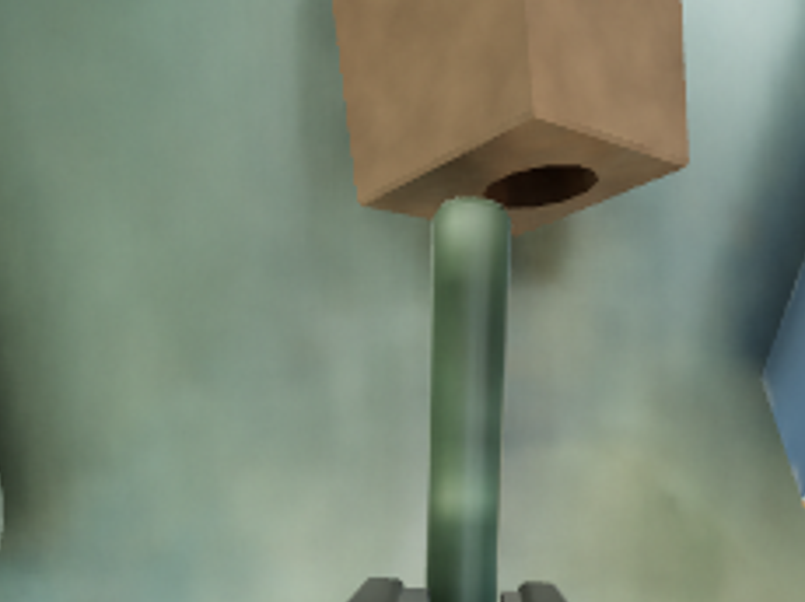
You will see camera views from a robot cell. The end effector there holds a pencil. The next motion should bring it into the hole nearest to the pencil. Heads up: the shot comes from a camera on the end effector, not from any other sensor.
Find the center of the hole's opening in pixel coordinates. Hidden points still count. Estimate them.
(539, 187)
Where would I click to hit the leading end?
(472, 208)
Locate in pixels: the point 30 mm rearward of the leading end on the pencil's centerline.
(463, 506)
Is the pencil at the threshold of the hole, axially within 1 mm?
No
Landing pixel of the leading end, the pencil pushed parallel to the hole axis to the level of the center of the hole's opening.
(468, 168)
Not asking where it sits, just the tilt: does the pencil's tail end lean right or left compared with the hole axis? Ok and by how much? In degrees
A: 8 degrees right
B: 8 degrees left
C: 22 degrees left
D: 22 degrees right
B
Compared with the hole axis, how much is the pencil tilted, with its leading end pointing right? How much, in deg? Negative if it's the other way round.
8
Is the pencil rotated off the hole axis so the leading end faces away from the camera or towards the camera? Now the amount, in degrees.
Away, 2 degrees
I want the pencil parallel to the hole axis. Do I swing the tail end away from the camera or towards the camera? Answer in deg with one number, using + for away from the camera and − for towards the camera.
2
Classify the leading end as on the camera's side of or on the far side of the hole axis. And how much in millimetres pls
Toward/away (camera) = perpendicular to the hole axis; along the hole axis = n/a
Camera's side, 9.3 mm
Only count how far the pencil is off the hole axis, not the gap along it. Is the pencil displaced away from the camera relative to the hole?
No
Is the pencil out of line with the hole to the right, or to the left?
left
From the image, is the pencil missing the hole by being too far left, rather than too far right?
Yes
